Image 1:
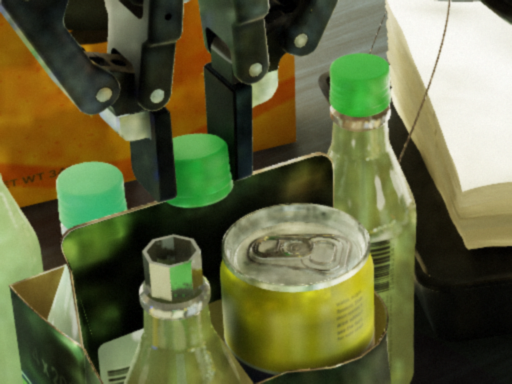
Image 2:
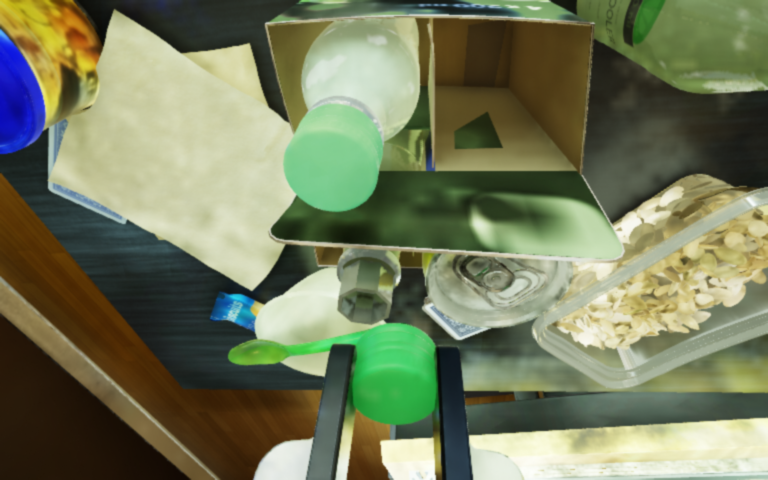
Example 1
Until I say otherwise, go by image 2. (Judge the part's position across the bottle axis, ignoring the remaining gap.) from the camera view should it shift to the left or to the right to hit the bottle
to the left
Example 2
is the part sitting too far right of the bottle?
yes
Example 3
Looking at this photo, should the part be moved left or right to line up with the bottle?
It should be moved left.
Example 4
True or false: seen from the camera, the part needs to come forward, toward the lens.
False
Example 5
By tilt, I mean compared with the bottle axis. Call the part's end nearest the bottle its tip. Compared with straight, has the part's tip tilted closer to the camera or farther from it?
Farther from the camera.
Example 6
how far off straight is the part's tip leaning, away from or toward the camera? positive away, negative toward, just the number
+9°
